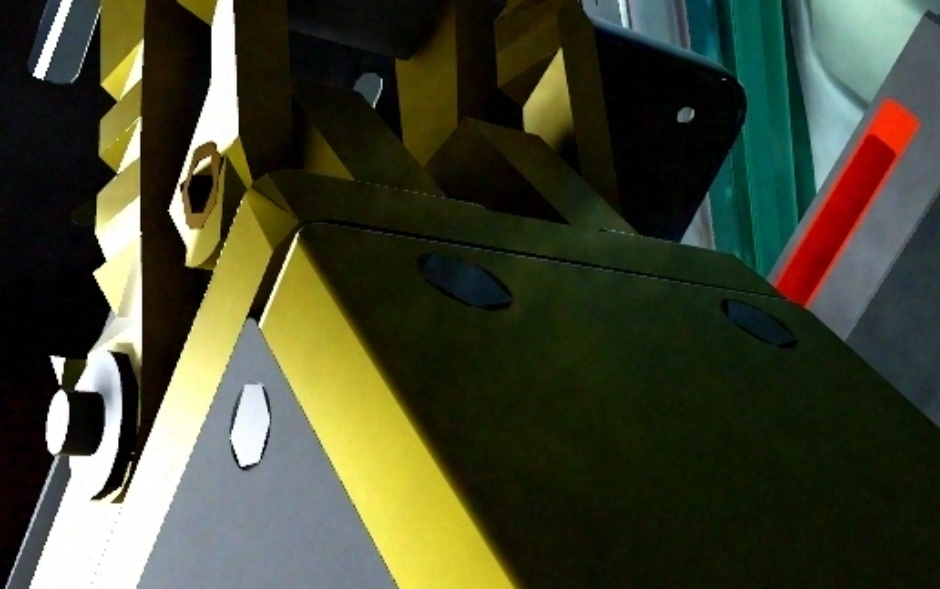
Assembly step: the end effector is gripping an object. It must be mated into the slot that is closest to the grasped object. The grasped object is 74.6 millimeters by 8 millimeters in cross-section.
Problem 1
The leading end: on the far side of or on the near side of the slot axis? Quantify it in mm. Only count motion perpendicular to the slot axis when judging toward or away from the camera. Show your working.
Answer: Leading end at [660, 252], slot at [784, 305]
Gap along the axis ≈ 30.5 mm
Pushed straight in, it lands at [780, 284]
Its miss has a component of 9.1 px to the far side
Scale that way ≈ 3.31 px/mm
Offset = 9.1 / 3.31 = 2.7 mm
=> 2.7 mm to the far side

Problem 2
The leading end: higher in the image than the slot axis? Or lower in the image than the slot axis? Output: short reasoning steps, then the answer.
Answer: Leading end at [660, 252], slot at [784, 305]
Gap along the axis ≈ 30.5 mm
Pushed straight in, it lands at [780, 284]
Its miss has a component of 19.6 px toward the top of the picture
Scale that way ≈ 4.98 px/mm
Offset = 19.6 / 4.98 = 3.9 mm
=> higher

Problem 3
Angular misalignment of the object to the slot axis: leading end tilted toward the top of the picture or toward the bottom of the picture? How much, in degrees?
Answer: 1° up

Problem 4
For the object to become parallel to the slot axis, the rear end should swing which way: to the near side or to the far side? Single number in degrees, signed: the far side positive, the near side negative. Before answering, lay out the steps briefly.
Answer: Leading end at [660, 252]
50 mm back along its center line: [432, 199]
If it were straight, that would be at [424, 189]
The difference has a component of 8.7 px to the near side
At about 2.47 px/mm, that's 8.7 / 2.47 = 3.5 mm
Its rear end leans asin(3.5 / 50) = 4° that way, so its leading end points to the far side
=> 4

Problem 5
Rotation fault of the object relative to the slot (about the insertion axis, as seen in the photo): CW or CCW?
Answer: CCW

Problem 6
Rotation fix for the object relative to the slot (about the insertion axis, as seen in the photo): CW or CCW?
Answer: CW

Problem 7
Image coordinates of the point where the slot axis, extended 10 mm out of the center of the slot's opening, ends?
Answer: [746, 295]

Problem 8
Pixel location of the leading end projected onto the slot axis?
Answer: [663, 274]
